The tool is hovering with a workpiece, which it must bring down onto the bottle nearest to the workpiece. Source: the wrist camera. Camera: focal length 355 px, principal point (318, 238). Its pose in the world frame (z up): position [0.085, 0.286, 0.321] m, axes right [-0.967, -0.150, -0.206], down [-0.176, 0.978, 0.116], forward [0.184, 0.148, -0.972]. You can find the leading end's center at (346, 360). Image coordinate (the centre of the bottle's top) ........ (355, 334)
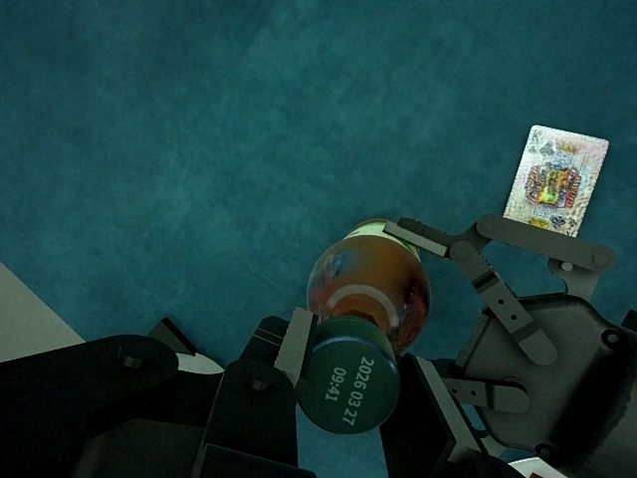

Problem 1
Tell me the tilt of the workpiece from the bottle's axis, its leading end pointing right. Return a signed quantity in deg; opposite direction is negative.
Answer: -8

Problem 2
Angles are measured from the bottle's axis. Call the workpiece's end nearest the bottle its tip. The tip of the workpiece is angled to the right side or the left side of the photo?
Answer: It is angled to the left side.

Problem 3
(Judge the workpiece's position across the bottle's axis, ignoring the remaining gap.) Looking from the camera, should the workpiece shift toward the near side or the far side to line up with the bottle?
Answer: Far side

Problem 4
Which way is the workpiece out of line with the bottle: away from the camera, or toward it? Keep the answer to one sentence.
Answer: It is out of line toward the camera.

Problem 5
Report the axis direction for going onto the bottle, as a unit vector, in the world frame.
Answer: [0.00, 0.00, -1.00]

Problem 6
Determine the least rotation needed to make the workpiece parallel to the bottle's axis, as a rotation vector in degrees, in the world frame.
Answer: [-1, 8, 0]

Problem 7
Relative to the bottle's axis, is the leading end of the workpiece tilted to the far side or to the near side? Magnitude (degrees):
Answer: Far side, 2°

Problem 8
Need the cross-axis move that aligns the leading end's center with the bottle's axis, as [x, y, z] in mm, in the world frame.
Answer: [-0.3, 3.4, 0.0]
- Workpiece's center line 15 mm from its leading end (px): (346, 386)
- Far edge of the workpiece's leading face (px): (334, 403)
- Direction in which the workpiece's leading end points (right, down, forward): [0.07, -0.11, 0.99]

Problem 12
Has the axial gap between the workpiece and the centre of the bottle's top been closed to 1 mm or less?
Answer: No
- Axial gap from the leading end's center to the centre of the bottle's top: 29.6 mm
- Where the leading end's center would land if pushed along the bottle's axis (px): (356, 326)
